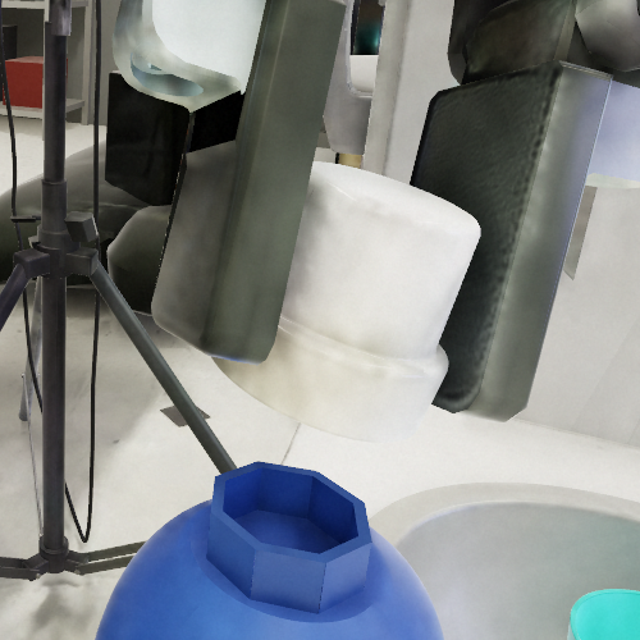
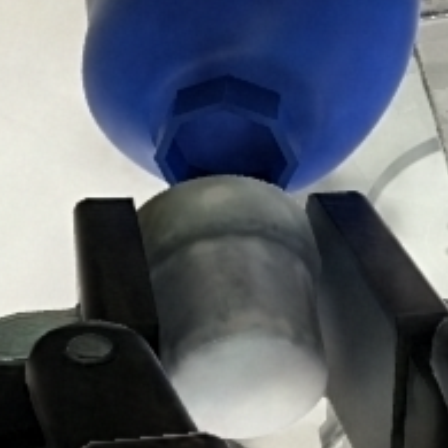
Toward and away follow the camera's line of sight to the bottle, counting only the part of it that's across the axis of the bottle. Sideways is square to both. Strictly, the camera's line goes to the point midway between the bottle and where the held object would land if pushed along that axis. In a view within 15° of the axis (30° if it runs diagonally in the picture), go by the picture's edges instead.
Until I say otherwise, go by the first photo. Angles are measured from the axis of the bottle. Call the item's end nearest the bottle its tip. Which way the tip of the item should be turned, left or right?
It should be turned to the right.
